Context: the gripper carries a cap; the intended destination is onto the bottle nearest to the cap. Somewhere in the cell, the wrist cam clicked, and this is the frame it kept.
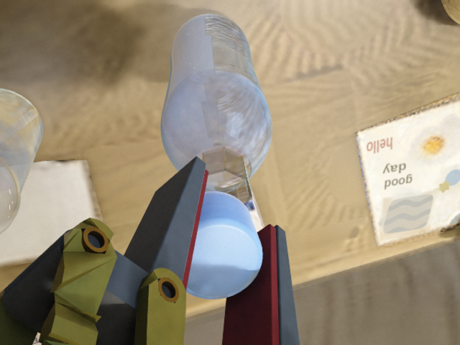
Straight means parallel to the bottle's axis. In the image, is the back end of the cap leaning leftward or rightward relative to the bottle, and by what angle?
Rightward, 5°
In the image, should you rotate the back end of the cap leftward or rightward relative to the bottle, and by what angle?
Leftward, 5°
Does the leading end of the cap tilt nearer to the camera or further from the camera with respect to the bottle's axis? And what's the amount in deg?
Further, 10°
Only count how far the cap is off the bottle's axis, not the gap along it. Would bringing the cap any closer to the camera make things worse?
Yes
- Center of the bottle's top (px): (221, 194)
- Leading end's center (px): (210, 229)
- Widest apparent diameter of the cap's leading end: 86 px
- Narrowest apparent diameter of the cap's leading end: 76 px
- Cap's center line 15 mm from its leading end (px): (214, 250)
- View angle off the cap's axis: 29°
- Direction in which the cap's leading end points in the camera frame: [-0.14, -0.36, 0.92]
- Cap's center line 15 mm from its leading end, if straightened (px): (211, 257)
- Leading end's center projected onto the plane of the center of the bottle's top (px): (208, 184)
